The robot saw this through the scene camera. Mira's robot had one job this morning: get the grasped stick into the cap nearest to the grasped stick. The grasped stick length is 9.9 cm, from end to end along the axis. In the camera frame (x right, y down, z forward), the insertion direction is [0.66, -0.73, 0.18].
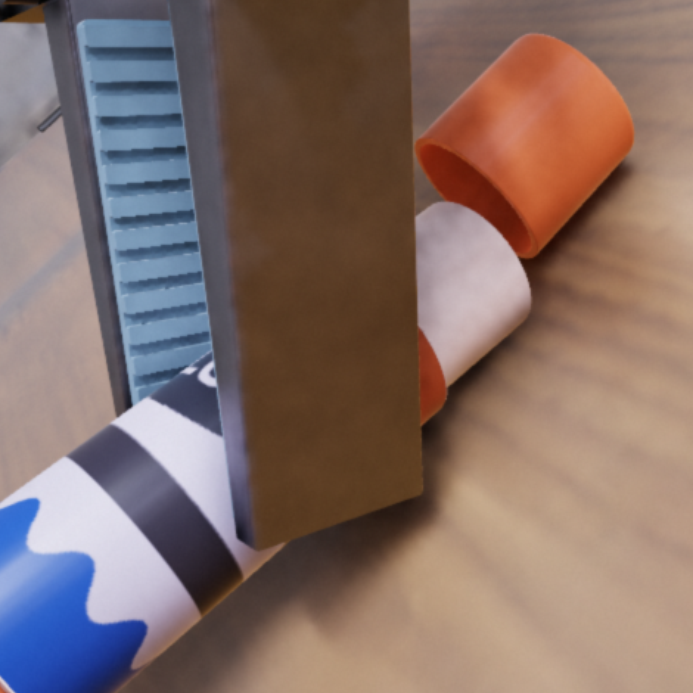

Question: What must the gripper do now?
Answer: Swing the grasped stick's rear end 8 degrees right and 16 degrees farther from the camera, pivoting on its leading end. Move the grasped stick 7.0 mm left and 2.7 mm farther from the camera. Then push it straight in.
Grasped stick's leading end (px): (475, 265)
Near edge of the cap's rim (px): (489, 181)
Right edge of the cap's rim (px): (528, 251)
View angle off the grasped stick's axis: 60 degrees
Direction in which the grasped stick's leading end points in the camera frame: [0.67, -0.58, 0.45]
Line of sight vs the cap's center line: 73 degrees
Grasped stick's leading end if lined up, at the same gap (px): (439, 237)
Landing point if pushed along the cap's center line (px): (510, 227)
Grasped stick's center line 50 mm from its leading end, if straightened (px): (247, 509)
